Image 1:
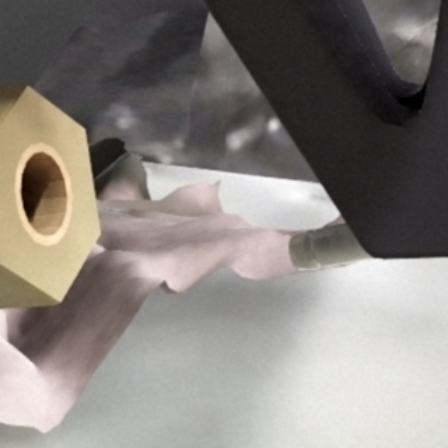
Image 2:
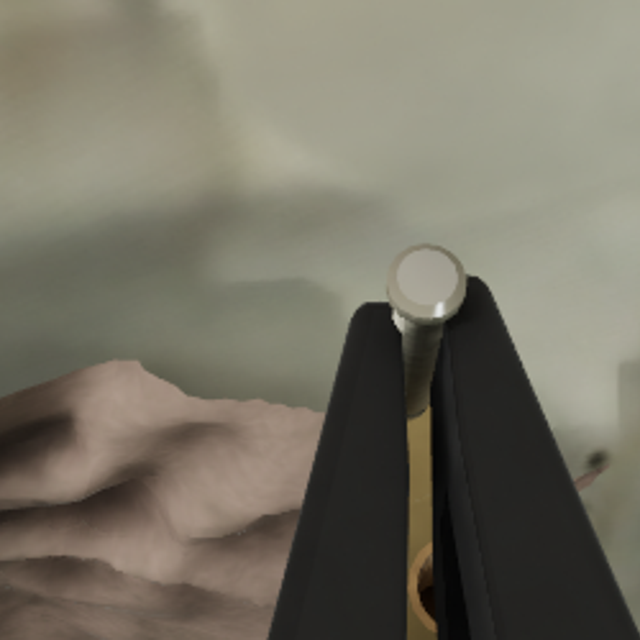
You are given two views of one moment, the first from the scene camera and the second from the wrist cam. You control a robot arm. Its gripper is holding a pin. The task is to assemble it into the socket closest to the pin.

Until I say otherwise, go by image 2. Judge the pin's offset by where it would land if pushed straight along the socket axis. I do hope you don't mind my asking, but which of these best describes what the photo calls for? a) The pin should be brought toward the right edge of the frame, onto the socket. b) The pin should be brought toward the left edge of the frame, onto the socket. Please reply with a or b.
a
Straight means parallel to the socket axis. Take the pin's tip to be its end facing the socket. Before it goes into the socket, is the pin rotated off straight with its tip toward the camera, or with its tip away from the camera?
It's rotated with its tip away from the camera.
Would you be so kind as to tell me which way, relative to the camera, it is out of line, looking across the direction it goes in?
Away from the camera
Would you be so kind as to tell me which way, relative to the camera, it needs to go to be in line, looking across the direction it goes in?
Toward the camera
